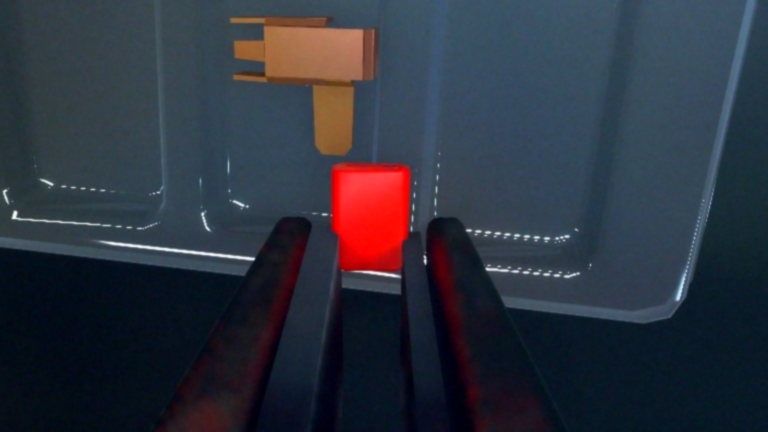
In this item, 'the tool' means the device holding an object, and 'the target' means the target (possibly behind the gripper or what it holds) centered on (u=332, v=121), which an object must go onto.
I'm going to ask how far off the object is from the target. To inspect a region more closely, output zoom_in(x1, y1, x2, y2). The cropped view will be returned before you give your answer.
zoom_in(230, 0, 630, 400)
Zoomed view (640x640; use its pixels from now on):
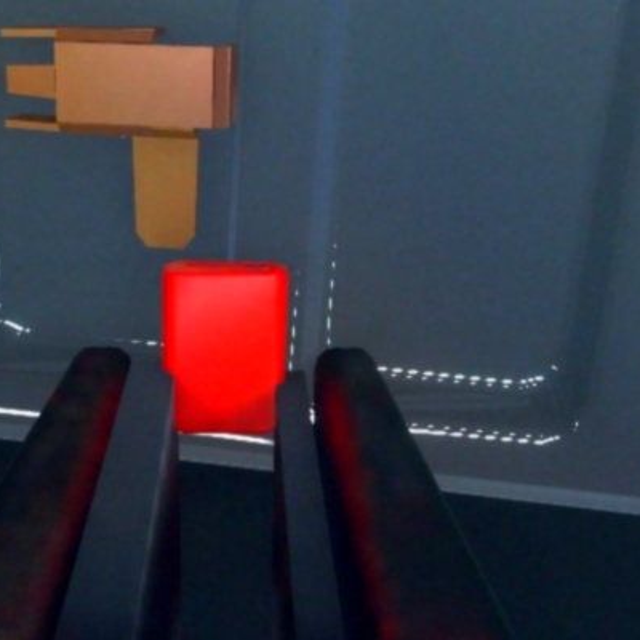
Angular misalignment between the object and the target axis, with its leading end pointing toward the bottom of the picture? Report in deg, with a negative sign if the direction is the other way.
2
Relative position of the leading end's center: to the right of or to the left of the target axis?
right
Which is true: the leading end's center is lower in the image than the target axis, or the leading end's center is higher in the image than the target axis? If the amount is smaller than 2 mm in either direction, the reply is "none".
lower
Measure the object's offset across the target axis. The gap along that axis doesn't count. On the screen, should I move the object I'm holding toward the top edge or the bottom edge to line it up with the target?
top
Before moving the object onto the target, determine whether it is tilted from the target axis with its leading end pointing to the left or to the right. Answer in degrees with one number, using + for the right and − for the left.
-8
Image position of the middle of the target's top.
(164, 193)
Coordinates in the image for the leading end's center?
(224, 337)
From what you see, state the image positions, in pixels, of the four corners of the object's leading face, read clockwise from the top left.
(166, 256), (286, 259), (280, 415), (166, 412)
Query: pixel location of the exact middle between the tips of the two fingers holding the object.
(223, 498)
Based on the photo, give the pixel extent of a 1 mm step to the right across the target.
14.1
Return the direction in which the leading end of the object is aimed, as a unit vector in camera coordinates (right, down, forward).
[0.00, -0.30, 0.95]
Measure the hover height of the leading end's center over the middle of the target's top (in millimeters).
4.0 mm
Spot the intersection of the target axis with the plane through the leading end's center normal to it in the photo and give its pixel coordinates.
(152, 205)
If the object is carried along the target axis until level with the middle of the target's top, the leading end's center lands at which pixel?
(233, 320)
